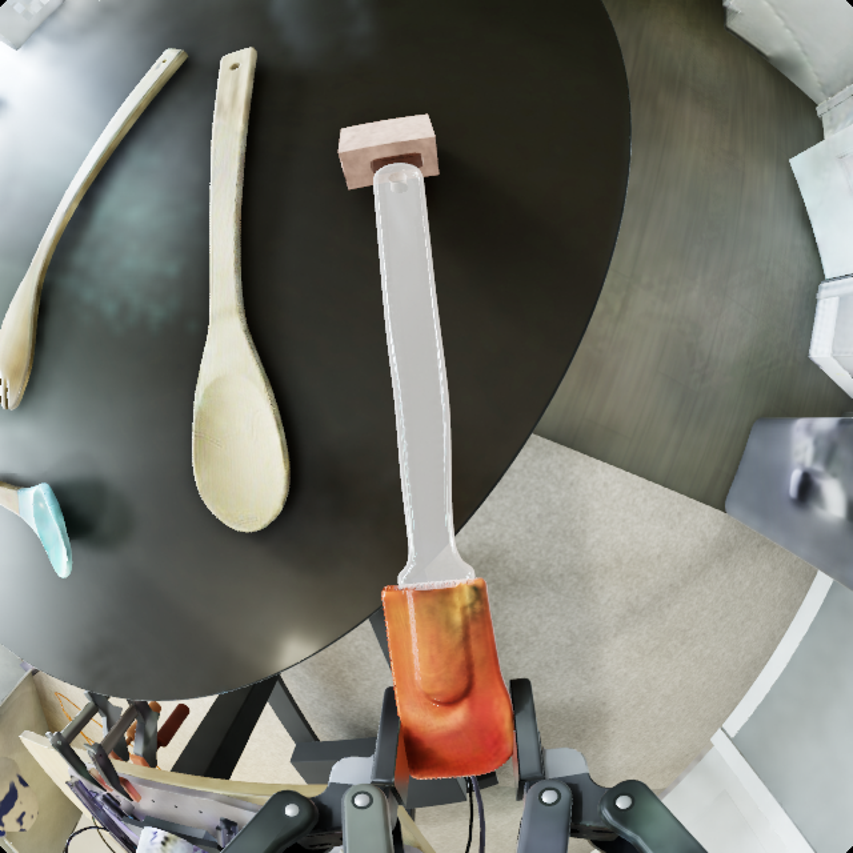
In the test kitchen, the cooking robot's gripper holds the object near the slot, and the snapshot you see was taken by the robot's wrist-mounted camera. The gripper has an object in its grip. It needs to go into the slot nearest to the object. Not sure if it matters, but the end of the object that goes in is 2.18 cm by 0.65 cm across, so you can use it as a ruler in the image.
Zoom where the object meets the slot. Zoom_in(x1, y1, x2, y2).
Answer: zoom_in(320, 140, 500, 320)
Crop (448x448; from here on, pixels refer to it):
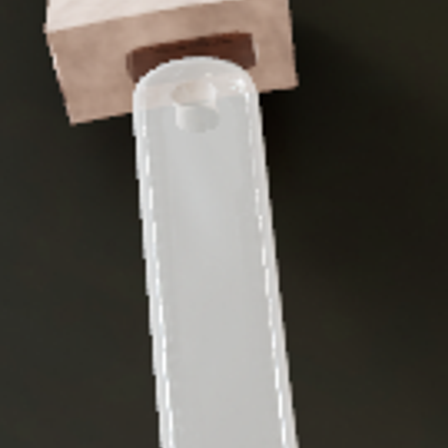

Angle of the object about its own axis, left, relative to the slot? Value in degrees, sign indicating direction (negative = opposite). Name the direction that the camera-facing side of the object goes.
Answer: -3

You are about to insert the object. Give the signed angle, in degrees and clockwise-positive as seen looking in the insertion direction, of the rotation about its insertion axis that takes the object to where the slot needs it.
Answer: -3°

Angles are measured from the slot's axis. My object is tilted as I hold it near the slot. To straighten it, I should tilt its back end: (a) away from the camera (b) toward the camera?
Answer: b

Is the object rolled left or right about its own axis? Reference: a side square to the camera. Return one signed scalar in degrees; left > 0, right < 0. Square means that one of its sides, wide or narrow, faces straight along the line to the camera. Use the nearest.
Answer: 0

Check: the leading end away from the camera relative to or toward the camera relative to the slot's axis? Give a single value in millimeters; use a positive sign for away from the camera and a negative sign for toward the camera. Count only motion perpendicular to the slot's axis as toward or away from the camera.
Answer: 0
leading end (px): [191, 66]
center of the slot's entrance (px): [192, 59]
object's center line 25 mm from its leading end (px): [201, 155]
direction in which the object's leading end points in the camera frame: [-0.11, -0.96, 0.26]
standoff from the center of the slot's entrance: 3 mm
